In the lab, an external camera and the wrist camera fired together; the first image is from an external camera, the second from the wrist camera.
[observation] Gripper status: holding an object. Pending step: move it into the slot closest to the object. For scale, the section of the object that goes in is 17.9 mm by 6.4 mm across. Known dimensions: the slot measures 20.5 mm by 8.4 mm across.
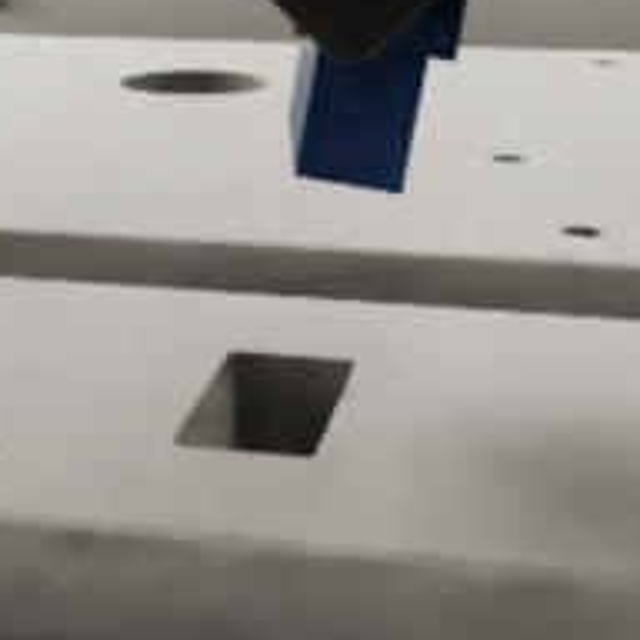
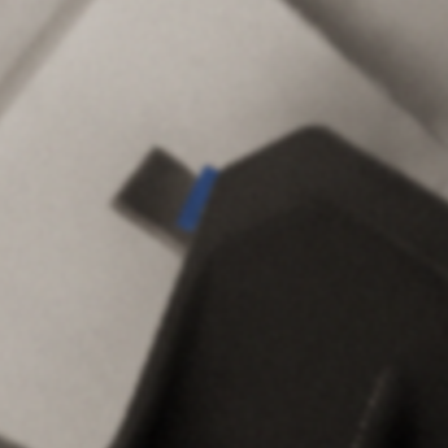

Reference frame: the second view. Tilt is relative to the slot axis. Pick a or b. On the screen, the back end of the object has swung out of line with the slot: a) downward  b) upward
b
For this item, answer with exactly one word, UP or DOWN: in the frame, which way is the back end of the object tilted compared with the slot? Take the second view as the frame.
UP
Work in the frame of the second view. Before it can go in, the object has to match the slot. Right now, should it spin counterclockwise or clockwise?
clockwise
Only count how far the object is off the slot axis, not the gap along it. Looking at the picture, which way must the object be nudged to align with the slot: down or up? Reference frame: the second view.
Down
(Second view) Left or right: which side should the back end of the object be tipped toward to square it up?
Left
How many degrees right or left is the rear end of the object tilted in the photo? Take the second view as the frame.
6° right.
